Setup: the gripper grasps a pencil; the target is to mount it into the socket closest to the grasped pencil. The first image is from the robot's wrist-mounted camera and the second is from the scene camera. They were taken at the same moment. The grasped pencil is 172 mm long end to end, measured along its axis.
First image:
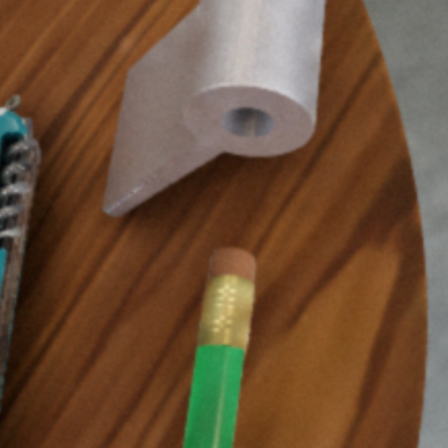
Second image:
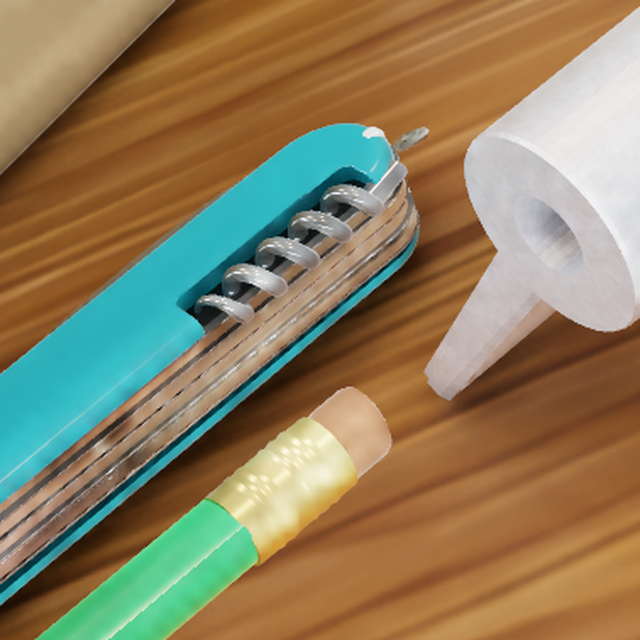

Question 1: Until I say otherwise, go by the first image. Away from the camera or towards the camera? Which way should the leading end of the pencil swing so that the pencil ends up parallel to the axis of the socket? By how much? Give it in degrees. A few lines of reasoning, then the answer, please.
Leading end at x=234, y=254
30 mm back along its center line: x=213, y=411
If it were straight, that would be at x=215, y=410
The difference has a component of 0.7 px away from the camera
At about 1.52 px/mm, that's 0.7 / 1.52 = 0.5 mm
Its rear end leans asin(0.5 / 30) = 1° that way, so its leading end points towards the camera
Answer: Away, 1°
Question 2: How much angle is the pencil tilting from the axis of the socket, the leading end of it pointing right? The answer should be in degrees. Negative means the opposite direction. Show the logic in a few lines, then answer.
Leading end at x=234, y=254
30 mm back along its center line: x=213, y=411
If it were straight, that would be at x=215, y=410
The difference has a component of 1.4 px left
At about 5.76 px/mm, that's 1.4 / 5.76 = 0.2 mm
Its rear end leans asin(0.2 / 30) = 0° that way
Answer: 0
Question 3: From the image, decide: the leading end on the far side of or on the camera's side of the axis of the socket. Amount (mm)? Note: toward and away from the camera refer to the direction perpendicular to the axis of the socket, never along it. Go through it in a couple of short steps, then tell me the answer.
The first image: leading end at x=234, y=254, socket at x=248, y=122
The second image: leading end at x=372, y=413, socket at x=548, y=235
Let g be the gap along the axis, d the offset away from the first image's camera, and s the offset to the right in the first image
s ≈ 0.3 mm
In the first image it looks 24.2 mm out along the axis: 0.84 g + 0.55 d = 24.2
In the second image it looks 2.5 mm across the axis (down is positive): 0.62 d + 0.78 s = 2.5
Solving: g = 26.4 mm, d = 3.7 mm
Answer: Far side, 3.7 mm
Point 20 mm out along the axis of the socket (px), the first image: x=237, y=213
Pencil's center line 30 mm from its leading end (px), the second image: x=150, y=601
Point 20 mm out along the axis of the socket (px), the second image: x=410, y=350
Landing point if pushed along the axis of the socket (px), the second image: x=555, y=261
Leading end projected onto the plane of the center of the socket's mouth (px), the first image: x=248, y=133
